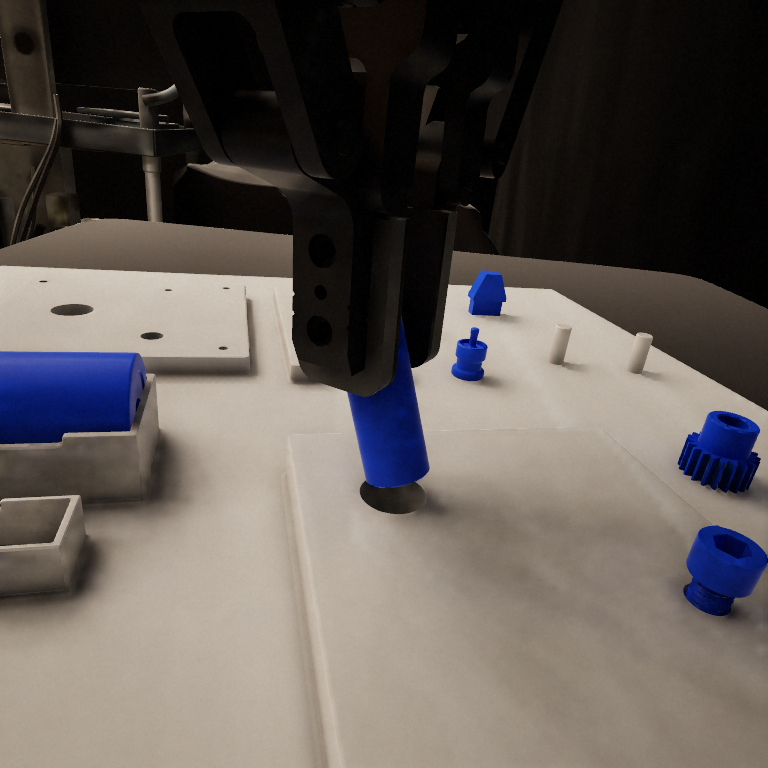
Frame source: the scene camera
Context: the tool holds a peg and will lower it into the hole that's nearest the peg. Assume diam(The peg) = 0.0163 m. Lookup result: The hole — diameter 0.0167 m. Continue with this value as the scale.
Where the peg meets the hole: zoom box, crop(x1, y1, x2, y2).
crop(310, 350, 490, 530)
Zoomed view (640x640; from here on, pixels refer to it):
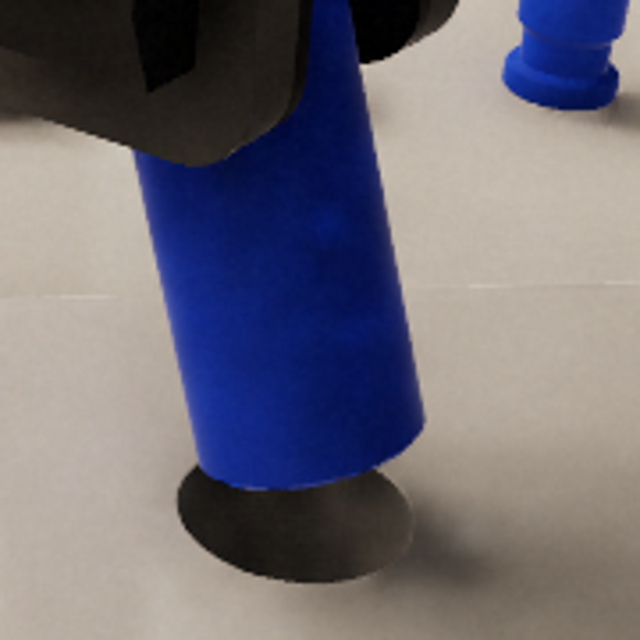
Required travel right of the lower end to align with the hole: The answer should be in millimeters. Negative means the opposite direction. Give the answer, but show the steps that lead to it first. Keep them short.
Lower end at (312, 442), hole at (295, 508)
Gap along the axis ≈ 5.7 mm
Pushed straight in, it lands at (303, 509)
Its miss has a component of 8.2 px right
Scale that way ≈ 13.98 px/mm
Offset = 8.2 / 13.98 = 0.6 mm
Final answer: -0.6
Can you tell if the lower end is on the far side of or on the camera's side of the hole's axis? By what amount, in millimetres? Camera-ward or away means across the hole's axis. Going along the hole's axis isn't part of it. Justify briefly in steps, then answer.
Lower end at (312, 442), hole at (295, 508)
Gap along the axis ≈ 5.7 mm
Pushed straight in, it lands at (303, 509)
Its miss has a component of 0.2 px towards the camera
Scale that way ≈ 8.12 px/mm
Offset = 0.2 / 8.12 = 0.0 mm
Final answer: 0.0 mm
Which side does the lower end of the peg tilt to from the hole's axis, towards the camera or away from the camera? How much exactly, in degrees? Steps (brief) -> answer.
If it were straight, the peg would be seen about 57° from end-on
It's seen about 68° from end-on
Its upper end leans 68 - 57 = 11° away from the camera, so its lower end points towards the camera
Final answer: 11° towards
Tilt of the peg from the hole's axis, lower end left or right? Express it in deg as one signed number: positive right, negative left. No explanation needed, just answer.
+18
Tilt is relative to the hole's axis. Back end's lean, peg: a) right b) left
b
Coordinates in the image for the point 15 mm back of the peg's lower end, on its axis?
(272, 242)
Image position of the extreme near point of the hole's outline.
(285, 579)
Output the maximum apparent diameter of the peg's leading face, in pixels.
231
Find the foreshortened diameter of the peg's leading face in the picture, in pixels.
87
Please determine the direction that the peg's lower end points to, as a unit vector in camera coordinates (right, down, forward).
[0.19, 0.96, 0.22]
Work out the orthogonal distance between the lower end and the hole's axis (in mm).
0.6
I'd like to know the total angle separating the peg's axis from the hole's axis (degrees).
20
